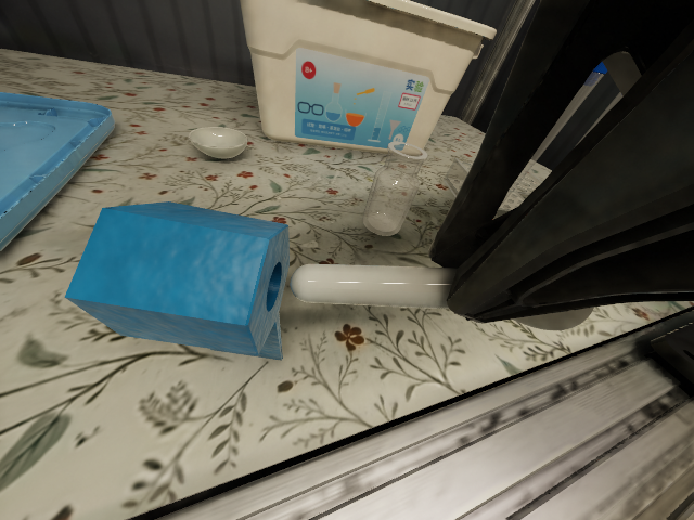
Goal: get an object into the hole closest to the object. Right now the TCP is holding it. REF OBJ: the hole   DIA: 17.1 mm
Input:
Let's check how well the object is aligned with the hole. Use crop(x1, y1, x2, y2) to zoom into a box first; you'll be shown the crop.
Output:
crop(250, 180, 450, 380)
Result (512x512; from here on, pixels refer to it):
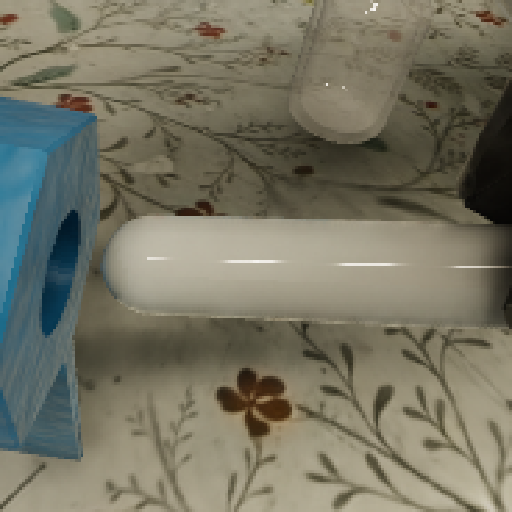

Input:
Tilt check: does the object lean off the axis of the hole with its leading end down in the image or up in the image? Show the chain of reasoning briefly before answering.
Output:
Leading end at [102, 262]
50 mm back along its center line: [470, 276]
If it were straight, that would be at [458, 323]
The difference has a component of 47.5 px up in the image
At about 7.21 px/mm, that's 47.5 / 7.21 = 6.6 mm
Its back end leans asin(6.6 / 50) = 8° that way, so its leading end points down in the image
So: Down
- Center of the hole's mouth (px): [62, 272]
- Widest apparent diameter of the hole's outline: 129 px
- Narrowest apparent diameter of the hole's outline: 28 px
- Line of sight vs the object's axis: 78°
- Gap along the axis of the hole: 5.1 mm
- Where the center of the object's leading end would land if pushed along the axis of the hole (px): [64, 255]
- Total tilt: 8°
